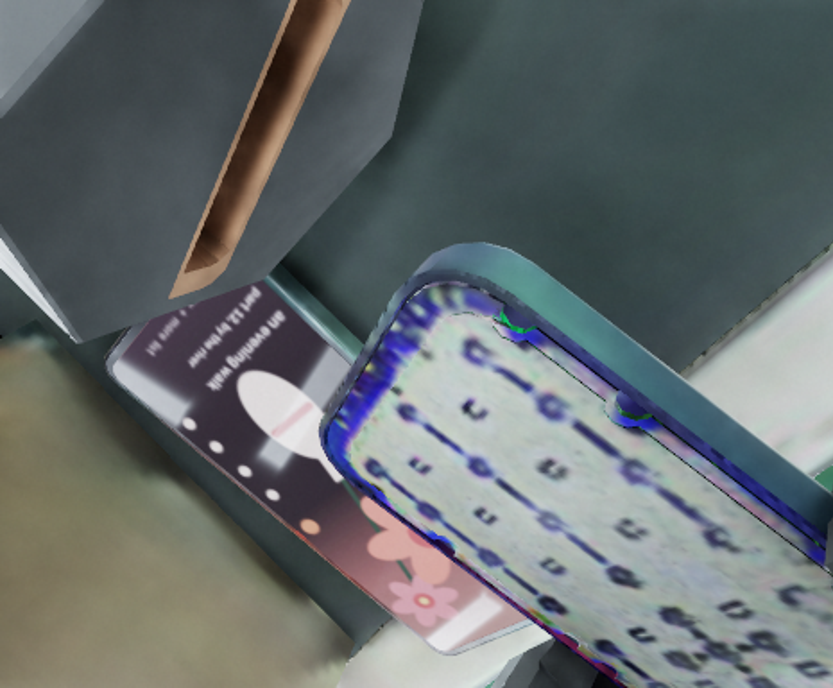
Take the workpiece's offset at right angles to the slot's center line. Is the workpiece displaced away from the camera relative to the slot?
No

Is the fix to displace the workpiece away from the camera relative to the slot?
Yes

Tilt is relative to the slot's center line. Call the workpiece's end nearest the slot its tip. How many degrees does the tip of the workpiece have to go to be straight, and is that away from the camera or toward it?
6°, away from the camera

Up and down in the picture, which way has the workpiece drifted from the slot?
Down

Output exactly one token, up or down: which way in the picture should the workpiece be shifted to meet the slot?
up

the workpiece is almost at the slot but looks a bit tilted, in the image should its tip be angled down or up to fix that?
its tip should be angled up.

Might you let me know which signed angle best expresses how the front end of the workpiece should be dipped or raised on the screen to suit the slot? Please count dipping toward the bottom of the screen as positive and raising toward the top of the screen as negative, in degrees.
-6°

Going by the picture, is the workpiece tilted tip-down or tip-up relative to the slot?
tip-down
